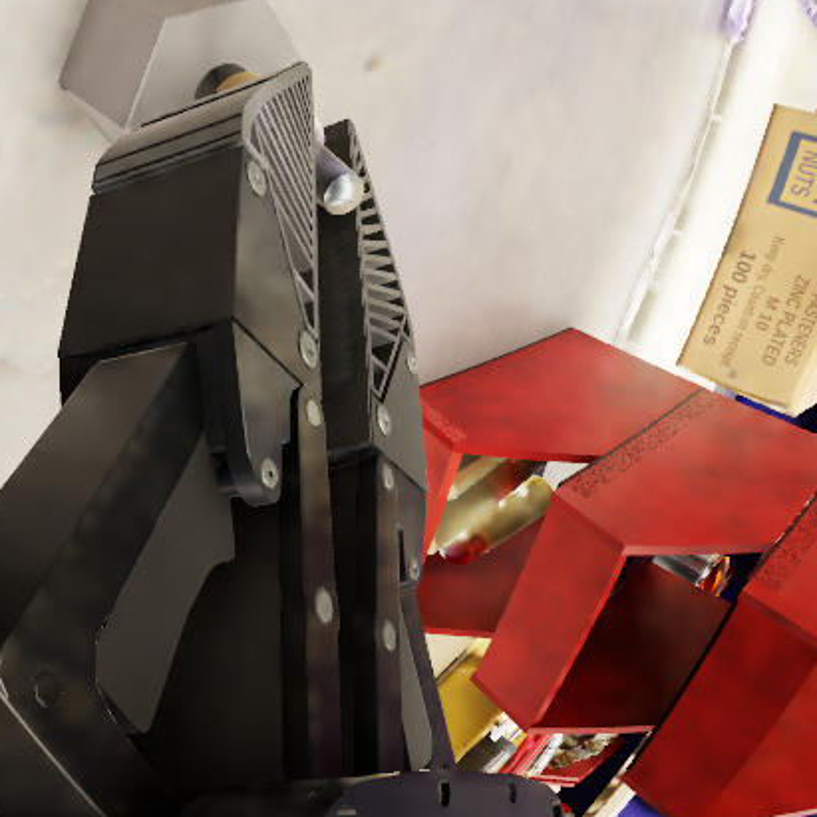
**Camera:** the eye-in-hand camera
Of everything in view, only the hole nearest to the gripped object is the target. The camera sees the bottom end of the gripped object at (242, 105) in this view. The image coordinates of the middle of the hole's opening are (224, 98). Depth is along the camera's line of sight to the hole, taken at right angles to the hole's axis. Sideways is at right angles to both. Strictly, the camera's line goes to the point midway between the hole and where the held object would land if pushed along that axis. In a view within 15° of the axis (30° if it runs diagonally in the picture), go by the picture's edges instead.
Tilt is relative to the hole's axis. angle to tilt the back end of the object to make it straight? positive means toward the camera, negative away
-7°
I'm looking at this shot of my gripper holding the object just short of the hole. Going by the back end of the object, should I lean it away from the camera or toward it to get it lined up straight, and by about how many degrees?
Away from the camera, 7°
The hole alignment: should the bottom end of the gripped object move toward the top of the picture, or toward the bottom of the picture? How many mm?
0.5 mm down
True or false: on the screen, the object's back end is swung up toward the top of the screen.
False
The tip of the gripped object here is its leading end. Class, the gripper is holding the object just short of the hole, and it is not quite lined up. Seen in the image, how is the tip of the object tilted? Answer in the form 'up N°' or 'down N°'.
up 8°
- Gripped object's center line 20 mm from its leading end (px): (286, 143)
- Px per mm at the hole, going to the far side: 3.6
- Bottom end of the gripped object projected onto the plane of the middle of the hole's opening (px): (225, 96)
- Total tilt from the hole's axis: 11 deg
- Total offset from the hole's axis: 0.5 mm
